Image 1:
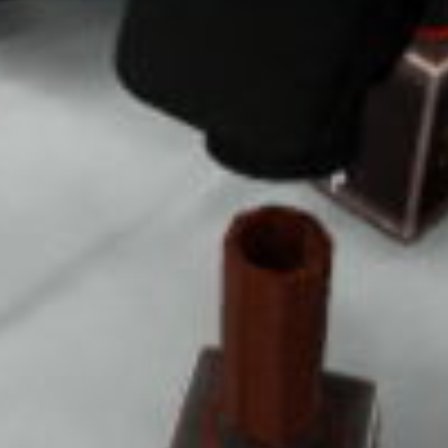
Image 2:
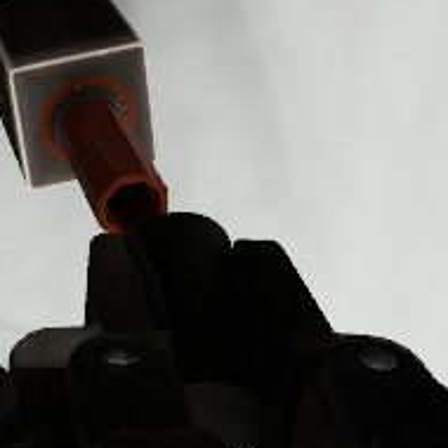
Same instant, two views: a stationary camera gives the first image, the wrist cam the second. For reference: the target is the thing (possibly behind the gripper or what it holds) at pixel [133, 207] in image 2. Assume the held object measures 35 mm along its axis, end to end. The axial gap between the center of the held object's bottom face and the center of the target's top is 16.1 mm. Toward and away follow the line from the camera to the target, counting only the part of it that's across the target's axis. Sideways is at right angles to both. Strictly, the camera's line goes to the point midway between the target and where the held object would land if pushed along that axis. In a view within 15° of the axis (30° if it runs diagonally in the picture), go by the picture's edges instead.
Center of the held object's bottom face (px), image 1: (285, 143)
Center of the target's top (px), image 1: (278, 242)
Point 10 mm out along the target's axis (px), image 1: (283, 172)
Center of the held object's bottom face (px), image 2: (176, 254)
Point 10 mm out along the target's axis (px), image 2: (150, 239)
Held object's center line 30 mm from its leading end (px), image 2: (199, 399)
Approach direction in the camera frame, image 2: [-0.13, -0.50, 0.86]
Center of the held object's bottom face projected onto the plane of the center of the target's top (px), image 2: (148, 202)
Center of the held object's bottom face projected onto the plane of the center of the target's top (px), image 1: (276, 258)

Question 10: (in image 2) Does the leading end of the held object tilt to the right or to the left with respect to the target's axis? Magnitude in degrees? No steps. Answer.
Right, 12.6°

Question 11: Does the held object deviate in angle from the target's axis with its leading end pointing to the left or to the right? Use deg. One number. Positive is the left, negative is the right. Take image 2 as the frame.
-12.6

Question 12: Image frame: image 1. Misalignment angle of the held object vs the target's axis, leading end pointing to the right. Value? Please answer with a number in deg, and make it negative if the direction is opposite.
+3.9

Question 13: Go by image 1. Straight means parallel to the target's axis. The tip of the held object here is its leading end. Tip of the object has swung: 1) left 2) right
2
